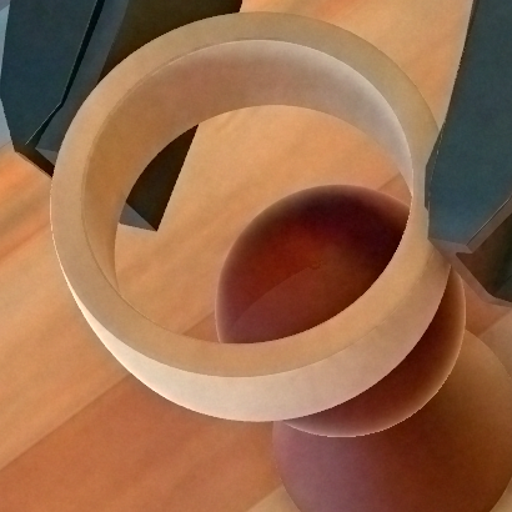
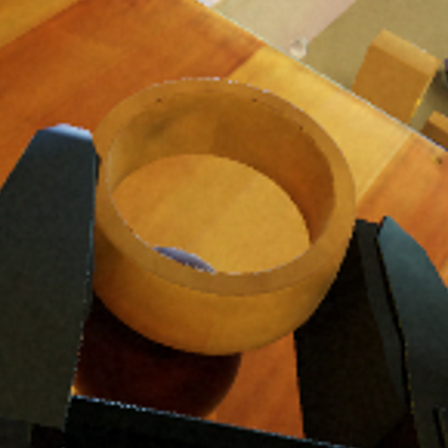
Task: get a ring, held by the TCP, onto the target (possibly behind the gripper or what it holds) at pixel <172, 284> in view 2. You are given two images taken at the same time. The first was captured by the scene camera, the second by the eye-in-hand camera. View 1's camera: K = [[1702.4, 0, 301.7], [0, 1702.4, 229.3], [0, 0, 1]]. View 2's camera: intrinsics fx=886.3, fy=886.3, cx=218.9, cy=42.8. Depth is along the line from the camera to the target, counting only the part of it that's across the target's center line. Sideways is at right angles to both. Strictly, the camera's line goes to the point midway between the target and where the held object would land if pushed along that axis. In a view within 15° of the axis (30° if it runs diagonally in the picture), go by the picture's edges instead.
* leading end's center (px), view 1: [265, 243]
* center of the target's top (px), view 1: [318, 263]
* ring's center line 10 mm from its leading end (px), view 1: [253, 206]
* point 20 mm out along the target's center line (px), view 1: [286, 195]
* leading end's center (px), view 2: [206, 236]
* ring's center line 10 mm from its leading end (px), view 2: [216, 196]
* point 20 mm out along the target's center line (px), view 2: [197, 206]
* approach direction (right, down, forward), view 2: [-0.22, 0.75, 0.62]
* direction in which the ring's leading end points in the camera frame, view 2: [-0.16, 0.74, 0.66]
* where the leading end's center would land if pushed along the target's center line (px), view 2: [193, 274]
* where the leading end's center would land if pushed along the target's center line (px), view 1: [283, 275]
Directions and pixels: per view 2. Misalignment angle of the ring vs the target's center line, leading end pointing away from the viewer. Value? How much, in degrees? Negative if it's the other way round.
+3
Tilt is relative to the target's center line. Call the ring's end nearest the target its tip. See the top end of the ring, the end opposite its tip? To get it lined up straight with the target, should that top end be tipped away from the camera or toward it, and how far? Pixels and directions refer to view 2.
Away from the camera, 3 degrees.
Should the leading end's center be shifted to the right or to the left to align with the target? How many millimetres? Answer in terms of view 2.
2.7 mm left
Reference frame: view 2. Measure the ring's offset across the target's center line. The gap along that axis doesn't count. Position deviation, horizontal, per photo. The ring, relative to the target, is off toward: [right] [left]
Right
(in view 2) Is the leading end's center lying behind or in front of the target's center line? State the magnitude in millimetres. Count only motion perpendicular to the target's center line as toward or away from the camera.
3.3 mm behind
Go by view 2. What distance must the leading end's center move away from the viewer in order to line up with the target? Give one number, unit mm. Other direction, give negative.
-3.3
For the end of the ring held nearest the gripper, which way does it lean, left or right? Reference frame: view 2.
left
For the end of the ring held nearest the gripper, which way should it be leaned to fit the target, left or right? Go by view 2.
right
